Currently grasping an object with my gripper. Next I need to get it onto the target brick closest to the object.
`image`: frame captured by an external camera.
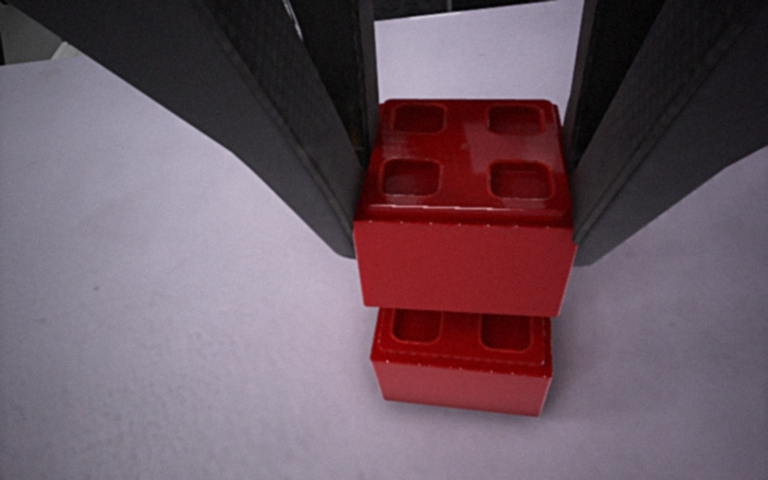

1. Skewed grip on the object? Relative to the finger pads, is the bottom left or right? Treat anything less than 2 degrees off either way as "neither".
neither

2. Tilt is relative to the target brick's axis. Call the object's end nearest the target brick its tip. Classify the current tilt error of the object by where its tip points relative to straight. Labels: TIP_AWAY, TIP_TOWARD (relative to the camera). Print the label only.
TIP_TOWARD

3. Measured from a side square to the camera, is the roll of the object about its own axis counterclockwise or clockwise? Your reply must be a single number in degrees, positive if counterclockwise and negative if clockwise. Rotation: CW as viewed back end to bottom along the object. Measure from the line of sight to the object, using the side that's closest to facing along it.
1.0

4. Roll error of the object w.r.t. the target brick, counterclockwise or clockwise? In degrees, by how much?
3.0 degrees counterclockwise

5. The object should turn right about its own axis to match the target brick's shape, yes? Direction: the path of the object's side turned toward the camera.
No

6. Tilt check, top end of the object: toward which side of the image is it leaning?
Right

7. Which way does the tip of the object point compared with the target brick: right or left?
Left

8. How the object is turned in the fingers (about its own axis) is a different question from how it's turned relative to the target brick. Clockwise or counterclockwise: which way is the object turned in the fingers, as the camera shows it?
counterclockwise

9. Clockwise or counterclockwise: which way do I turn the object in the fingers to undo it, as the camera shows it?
clockwise

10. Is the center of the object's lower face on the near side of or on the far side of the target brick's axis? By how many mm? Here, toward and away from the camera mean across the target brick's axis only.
4.7 mm to the far side

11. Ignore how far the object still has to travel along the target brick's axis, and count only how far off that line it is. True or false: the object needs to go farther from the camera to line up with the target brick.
False

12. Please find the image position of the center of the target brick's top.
[463, 285]

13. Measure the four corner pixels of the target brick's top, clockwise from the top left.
[398, 221], [543, 228], [546, 366], [375, 350]

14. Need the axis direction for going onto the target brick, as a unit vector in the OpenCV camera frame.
[0.12, 0.60, 0.79]

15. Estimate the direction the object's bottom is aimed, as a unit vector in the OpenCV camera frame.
[0.06, 0.71, 0.70]

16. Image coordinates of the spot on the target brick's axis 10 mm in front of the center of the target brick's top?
[463, 254]

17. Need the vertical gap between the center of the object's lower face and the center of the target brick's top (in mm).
6.7

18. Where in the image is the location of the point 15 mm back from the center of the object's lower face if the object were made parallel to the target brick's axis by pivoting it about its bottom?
[459, 186]

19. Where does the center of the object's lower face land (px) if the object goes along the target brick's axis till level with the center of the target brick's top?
[460, 264]
